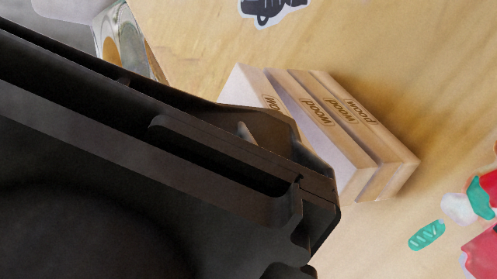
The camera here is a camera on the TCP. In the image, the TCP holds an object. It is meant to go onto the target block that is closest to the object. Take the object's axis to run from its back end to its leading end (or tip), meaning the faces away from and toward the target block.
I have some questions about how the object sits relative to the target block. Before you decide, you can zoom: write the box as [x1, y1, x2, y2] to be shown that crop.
[170, 0, 430, 260]
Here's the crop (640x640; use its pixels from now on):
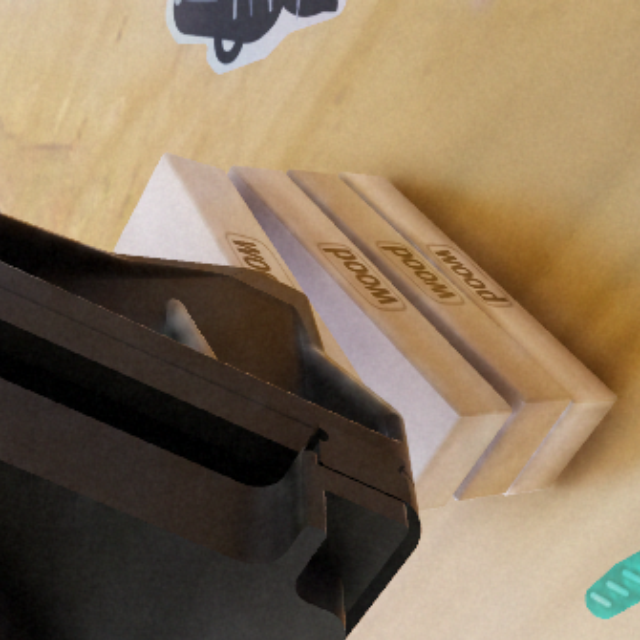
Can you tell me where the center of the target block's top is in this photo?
[304, 327]
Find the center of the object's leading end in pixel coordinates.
[263, 330]
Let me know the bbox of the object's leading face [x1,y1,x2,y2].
[171, 168, 390, 528]
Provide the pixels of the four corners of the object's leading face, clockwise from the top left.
[224, 168], [390, 418], [311, 528], [171, 265]
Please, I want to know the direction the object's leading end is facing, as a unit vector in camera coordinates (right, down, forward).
[0.84, 0.17, 0.52]
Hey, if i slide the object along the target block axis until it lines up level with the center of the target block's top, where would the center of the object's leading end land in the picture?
[304, 329]
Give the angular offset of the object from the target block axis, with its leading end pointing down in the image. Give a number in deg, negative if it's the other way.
10
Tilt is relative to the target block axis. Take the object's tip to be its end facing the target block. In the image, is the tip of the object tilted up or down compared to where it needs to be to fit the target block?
down
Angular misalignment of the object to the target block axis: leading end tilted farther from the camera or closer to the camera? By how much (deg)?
6° closer
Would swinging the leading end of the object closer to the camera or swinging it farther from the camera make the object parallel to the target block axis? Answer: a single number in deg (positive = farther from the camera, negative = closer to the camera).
6
